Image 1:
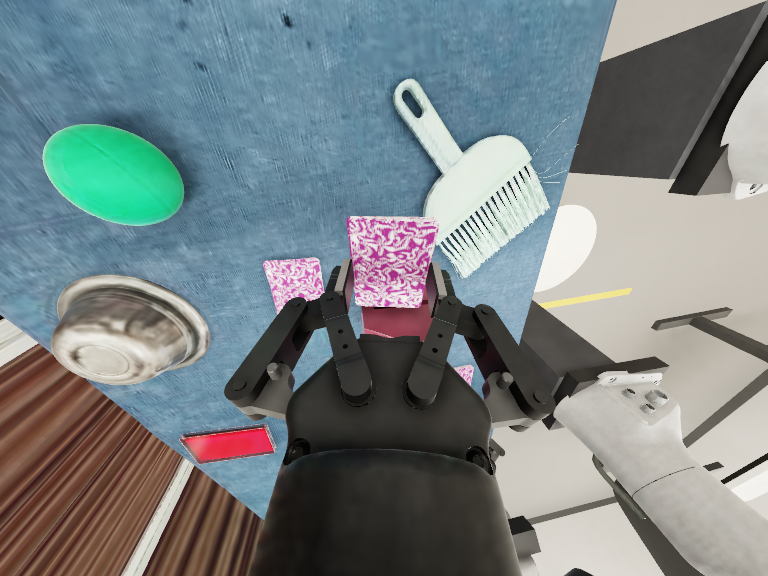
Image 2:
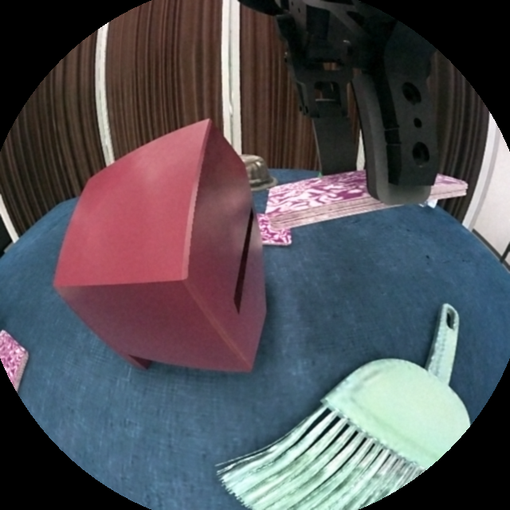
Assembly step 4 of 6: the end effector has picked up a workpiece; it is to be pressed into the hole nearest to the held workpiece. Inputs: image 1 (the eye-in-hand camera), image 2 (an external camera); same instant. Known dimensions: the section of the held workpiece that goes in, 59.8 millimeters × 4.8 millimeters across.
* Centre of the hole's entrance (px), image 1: (404, 304)
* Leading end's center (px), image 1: (388, 305)
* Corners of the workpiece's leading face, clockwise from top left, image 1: (358, 302), (419, 304), (419, 308), (358, 306)
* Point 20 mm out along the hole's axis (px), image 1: (406, 289)
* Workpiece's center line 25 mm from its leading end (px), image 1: (389, 286)
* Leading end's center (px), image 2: (268, 202)
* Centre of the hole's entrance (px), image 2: (246, 244)
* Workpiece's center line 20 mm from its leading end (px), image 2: (312, 192)
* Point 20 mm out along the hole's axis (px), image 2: (297, 238)
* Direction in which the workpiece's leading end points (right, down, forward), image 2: [-0.95, 0.20, 0.22]
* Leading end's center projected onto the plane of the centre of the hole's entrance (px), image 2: (246, 206)
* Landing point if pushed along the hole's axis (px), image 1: (387, 312)
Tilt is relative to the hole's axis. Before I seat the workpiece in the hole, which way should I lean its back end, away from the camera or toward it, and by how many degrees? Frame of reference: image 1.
Away from the camera, by 5 degrees.
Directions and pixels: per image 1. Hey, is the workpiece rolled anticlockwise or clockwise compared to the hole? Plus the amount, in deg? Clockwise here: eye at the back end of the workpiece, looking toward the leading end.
10 degrees clockwise
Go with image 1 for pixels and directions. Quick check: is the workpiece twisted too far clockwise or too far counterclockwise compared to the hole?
clockwise
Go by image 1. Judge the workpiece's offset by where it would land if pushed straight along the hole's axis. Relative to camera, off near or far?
Near
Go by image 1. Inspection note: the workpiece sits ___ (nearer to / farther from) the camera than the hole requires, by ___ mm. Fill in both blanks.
Nearer to, 13 mm
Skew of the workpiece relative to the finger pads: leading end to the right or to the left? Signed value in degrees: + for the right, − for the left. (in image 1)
0
